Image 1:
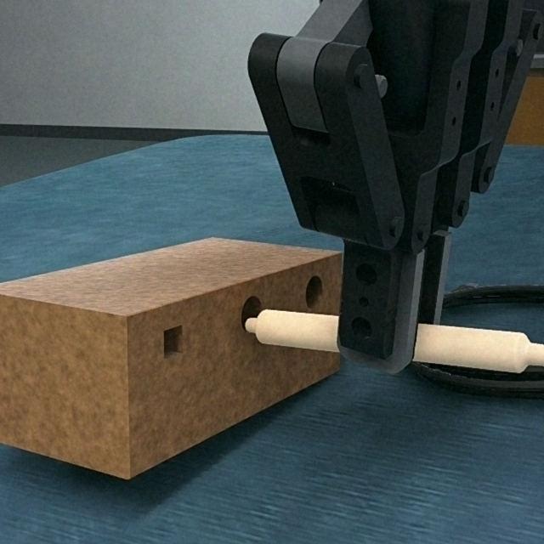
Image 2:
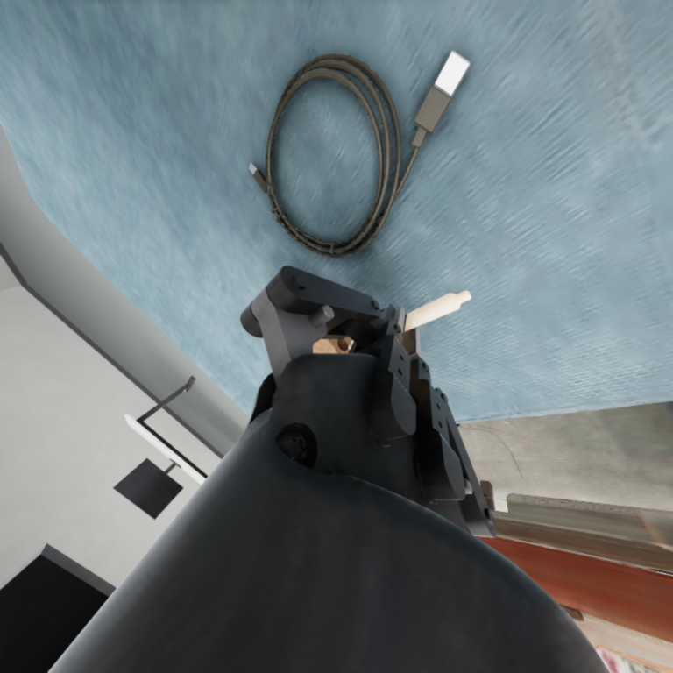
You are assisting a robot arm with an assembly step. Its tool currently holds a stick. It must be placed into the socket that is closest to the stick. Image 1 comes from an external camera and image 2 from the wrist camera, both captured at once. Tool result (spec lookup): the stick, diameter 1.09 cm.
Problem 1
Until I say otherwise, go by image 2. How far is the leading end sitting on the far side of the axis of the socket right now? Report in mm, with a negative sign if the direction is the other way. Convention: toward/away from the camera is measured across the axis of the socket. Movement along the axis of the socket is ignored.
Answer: 3
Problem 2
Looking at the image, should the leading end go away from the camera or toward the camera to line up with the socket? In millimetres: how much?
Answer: toward, 3 mm
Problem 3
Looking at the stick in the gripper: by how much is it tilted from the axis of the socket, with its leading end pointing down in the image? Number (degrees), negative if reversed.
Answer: -2
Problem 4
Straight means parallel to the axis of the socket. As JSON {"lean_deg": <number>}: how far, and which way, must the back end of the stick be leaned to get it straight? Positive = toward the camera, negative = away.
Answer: {"lean_deg": -3}
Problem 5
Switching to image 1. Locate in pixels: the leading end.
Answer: [248, 324]
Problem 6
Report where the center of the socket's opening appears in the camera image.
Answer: [251, 314]
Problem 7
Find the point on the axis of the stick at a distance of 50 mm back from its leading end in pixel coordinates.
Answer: [385, 339]
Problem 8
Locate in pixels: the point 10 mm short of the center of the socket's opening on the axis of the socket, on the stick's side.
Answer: [277, 318]
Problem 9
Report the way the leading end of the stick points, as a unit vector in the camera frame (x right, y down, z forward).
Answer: [-0.83, -0.05, 0.55]
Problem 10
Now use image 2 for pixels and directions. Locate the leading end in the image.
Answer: [349, 348]
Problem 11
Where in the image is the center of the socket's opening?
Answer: [342, 344]
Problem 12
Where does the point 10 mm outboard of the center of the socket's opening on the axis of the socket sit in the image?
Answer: [350, 340]
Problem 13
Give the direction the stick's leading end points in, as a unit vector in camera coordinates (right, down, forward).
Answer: [-0.63, 0.35, 0.69]
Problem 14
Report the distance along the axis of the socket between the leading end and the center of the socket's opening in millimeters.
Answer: 3 mm
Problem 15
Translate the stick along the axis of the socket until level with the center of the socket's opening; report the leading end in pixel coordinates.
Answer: [347, 349]
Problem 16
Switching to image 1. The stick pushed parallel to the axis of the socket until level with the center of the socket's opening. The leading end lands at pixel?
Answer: [241, 323]
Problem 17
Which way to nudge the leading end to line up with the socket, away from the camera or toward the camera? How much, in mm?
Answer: away, 6 mm
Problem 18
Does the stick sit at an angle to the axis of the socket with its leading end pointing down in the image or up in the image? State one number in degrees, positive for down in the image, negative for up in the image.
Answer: 3
